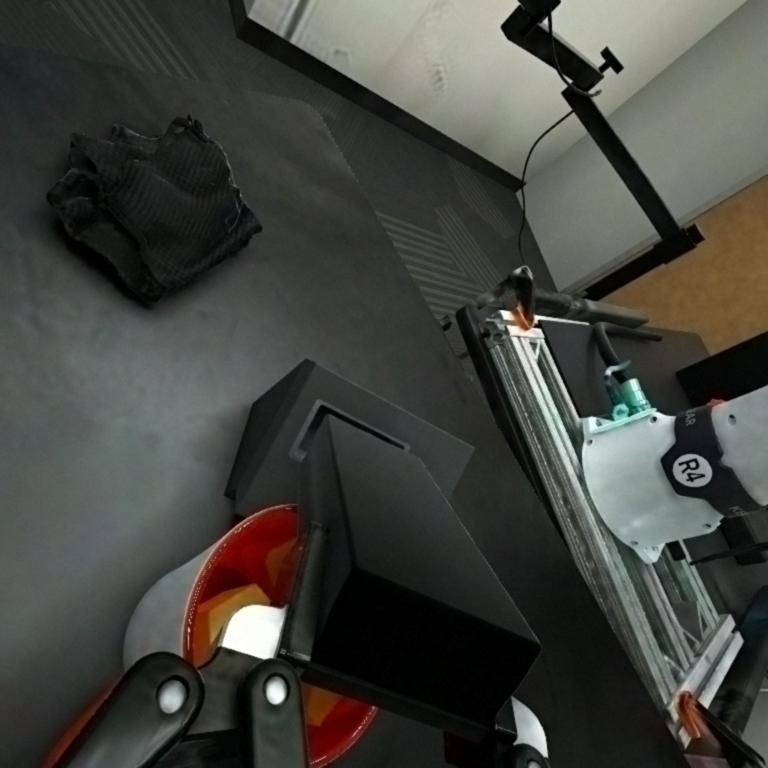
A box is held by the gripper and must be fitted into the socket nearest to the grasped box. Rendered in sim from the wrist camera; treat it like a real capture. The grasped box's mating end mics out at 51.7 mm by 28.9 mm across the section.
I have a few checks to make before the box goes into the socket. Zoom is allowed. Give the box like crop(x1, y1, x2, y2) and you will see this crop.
crop(200, 280, 620, 700)
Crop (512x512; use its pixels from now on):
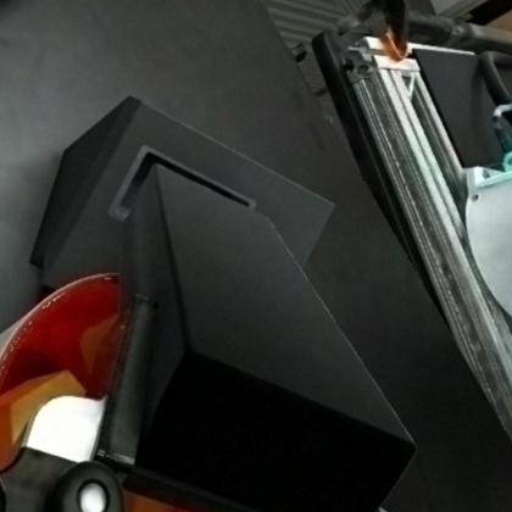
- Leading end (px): (195, 221)
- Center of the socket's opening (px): (184, 208)
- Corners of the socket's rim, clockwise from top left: (147, 150), (250, 203), (219, 262), (113, 213)
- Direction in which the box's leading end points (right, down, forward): [-0.15, -0.20, 0.97]
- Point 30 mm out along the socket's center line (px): (200, 226)
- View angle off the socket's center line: 18 degrees
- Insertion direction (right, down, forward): [-0.27, -0.10, 0.96]
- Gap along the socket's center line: 24.7 mm
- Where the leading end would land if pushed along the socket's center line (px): (183, 206)

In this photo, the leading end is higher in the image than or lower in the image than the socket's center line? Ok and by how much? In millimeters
0.8 mm higher

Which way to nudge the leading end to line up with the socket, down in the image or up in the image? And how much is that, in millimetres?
0.8 mm down

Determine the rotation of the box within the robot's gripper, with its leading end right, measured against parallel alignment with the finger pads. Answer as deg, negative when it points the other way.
0

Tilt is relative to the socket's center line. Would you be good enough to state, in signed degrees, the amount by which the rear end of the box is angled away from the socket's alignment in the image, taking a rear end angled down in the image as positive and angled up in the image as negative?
+6°

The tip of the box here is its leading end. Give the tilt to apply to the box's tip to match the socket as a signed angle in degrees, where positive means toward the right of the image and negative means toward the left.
-7°
